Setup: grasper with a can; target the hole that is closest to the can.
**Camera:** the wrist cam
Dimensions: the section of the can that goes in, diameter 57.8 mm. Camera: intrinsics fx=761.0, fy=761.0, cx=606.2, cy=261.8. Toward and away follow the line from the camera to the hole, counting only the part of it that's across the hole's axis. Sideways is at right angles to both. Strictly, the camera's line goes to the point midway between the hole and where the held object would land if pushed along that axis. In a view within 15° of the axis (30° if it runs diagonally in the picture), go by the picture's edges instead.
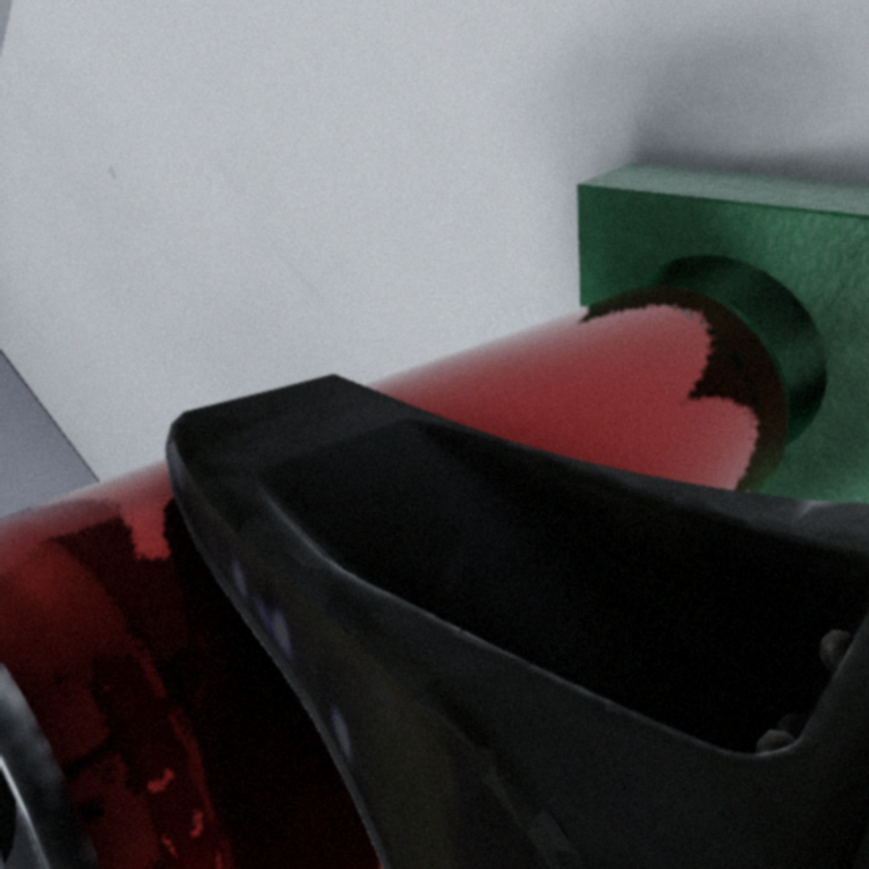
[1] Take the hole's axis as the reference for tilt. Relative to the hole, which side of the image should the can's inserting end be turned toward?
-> Left
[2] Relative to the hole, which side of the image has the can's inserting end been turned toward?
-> Right
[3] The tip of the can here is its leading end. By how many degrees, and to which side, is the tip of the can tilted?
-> 7° to the right
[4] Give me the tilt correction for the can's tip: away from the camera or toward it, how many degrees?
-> Toward the camera, 4°
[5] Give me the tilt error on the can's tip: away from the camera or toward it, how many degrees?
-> Away from the camera, 4°
